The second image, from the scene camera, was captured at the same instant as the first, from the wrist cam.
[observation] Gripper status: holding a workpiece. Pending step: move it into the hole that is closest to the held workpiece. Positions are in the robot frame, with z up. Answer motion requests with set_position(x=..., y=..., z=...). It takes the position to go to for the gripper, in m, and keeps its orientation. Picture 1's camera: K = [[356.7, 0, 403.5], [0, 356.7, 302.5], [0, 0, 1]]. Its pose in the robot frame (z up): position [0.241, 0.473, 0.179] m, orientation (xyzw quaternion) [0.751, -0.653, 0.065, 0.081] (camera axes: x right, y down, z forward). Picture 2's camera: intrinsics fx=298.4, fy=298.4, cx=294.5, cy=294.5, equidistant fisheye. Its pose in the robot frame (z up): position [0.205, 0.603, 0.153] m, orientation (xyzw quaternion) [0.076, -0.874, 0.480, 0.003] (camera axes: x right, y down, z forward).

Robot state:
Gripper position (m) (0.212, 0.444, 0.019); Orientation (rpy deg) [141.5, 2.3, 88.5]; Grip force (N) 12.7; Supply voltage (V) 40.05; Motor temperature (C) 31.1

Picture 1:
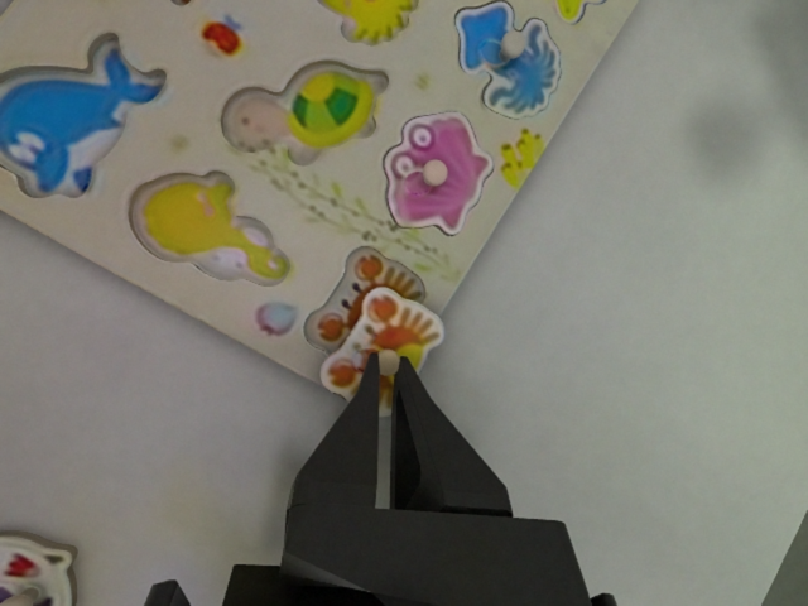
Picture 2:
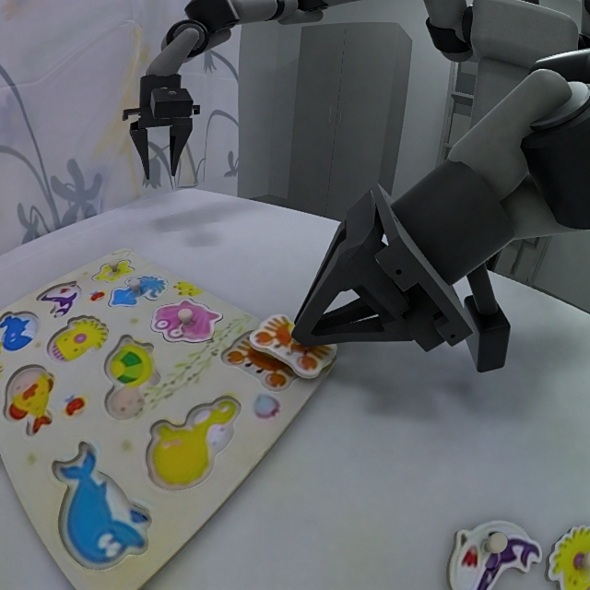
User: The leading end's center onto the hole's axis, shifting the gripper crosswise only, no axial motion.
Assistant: set_position(x=0.230, y=0.454, z=0.019)

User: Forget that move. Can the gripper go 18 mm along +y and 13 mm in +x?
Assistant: set_position(x=0.225, y=0.462, z=0.019)
